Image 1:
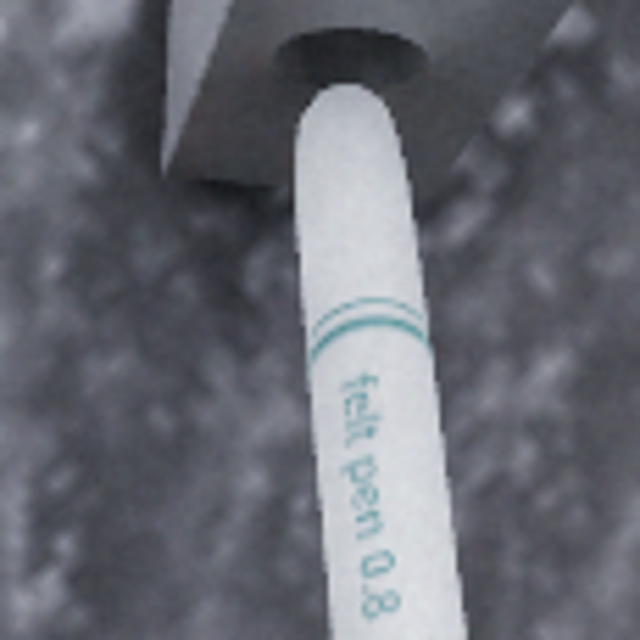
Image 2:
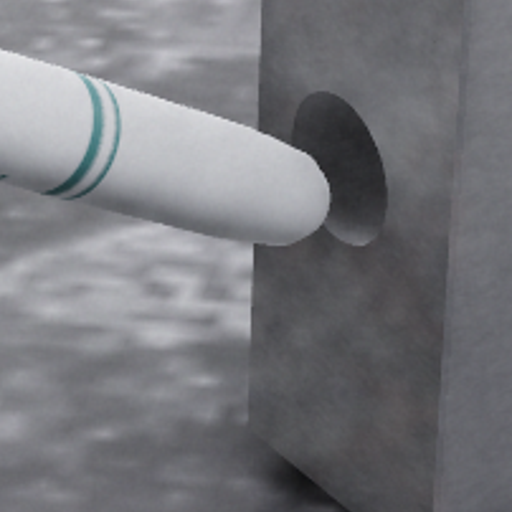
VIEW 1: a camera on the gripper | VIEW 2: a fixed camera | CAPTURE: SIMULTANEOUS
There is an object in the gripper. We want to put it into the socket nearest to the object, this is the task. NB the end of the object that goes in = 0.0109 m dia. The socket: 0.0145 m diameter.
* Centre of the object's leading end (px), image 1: [342, 107]
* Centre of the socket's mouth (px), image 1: [349, 60]
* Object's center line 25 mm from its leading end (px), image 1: [364, 303]
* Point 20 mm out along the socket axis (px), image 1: [338, 280]
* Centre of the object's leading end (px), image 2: [308, 204]
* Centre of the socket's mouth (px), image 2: [339, 168]
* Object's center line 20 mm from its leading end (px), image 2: [155, 159]
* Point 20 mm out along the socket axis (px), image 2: [155, 228]
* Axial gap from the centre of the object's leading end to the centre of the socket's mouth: 3 mm
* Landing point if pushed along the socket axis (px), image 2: [338, 194]
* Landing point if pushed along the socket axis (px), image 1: [344, 71]

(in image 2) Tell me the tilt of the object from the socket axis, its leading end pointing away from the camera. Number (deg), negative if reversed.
20

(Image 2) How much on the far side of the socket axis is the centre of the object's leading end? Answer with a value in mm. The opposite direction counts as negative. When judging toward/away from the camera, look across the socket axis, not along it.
2

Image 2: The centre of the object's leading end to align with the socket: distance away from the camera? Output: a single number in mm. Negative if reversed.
-2

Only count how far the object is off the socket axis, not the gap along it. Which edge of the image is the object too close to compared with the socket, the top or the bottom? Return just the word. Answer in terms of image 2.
bottom

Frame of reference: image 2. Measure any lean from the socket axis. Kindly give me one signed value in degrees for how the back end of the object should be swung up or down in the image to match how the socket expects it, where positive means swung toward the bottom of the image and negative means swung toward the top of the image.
+24°

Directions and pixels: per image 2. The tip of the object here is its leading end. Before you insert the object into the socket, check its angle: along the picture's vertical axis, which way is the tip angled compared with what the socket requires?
Down
